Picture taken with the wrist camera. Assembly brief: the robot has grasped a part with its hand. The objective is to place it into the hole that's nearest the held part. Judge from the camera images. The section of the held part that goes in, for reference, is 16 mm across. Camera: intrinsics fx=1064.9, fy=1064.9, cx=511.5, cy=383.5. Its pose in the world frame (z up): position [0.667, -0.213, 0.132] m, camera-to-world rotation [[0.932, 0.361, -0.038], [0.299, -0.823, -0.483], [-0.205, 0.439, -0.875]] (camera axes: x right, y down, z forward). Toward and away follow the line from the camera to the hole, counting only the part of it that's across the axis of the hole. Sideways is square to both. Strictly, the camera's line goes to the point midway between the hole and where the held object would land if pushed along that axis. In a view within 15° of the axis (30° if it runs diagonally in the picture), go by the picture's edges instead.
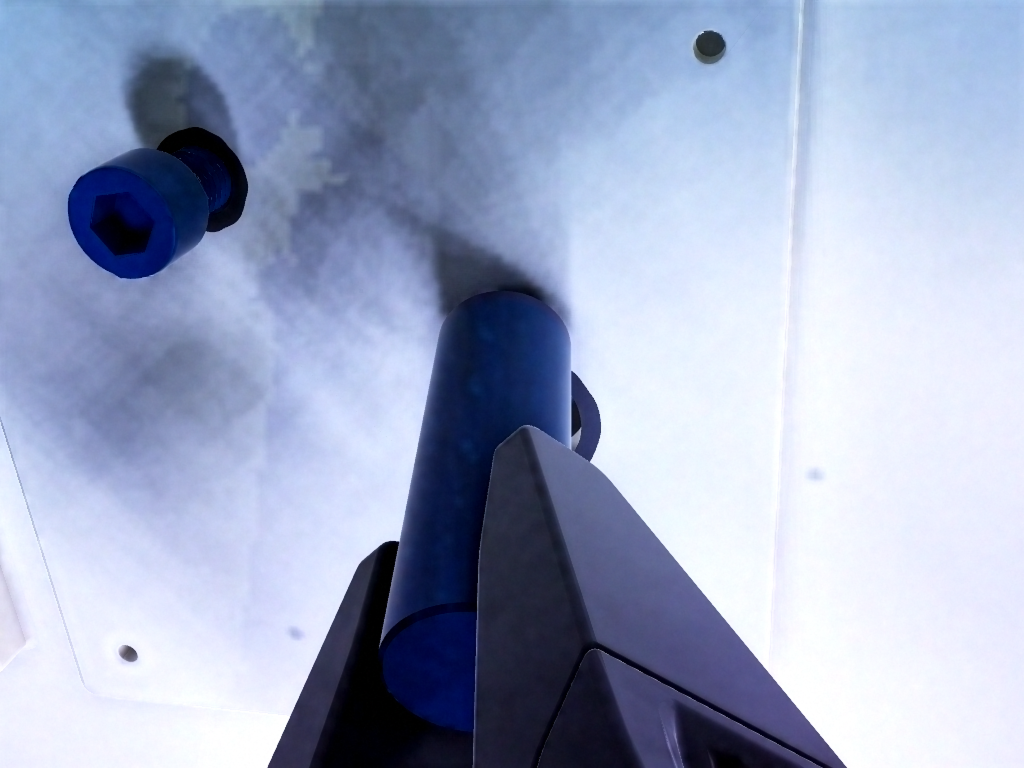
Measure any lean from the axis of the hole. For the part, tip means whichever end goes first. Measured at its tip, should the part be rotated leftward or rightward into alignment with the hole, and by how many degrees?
Rightward, 11.3°
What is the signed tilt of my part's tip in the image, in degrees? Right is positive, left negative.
-11.3°
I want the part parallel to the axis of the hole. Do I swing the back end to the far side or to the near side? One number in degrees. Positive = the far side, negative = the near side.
-4.8
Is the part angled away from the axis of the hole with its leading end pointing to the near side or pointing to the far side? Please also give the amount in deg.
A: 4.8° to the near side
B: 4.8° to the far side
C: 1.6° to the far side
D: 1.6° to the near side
A
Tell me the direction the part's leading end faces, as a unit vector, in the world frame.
[-0.19, 0.10, -0.98]
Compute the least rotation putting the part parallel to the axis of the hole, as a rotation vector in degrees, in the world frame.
[-6, -11, 0]
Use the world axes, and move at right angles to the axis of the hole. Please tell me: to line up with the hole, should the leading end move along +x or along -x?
+x
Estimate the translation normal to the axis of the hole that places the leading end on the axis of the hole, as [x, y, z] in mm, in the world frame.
[4.3, -11.4, 0.0]
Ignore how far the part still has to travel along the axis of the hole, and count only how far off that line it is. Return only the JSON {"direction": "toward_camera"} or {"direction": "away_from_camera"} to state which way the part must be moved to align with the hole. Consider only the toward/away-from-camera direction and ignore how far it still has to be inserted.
{"direction": "away_from_camera"}
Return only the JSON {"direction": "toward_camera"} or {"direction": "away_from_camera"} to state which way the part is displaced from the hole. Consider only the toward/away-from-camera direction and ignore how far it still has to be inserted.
{"direction": "toward_camera"}
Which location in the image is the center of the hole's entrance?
(515,422)
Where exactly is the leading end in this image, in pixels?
(504,346)
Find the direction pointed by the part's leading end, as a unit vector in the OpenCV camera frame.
[0.05, -0.58, 0.81]
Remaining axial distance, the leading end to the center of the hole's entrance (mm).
3.6 mm
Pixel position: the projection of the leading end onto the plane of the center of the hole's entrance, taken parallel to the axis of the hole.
(510,334)
